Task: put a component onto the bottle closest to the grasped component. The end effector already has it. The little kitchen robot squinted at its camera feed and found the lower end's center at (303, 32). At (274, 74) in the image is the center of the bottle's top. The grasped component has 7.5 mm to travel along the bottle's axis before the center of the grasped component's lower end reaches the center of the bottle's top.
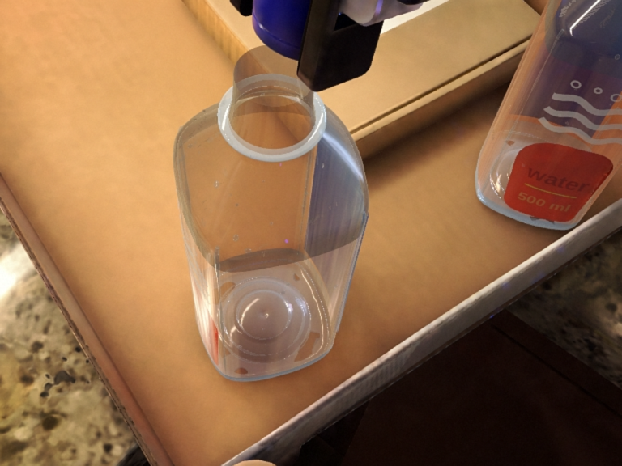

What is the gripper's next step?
Tilt the component's upper end 8 degrees left and 12 degrees toward the camera, pivoting on its lower end. Shift the component 7 mm left and 10 mm toward the camera. Then slide it straight on.
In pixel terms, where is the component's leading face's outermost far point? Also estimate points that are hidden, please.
(302, 3)
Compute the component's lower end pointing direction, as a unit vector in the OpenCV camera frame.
[-0.22, 0.64, 0.73]
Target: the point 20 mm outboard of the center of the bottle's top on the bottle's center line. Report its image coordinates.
(276, 22)
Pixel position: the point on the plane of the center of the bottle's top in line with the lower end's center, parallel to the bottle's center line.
(301, 50)
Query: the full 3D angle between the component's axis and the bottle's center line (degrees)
14 degrees
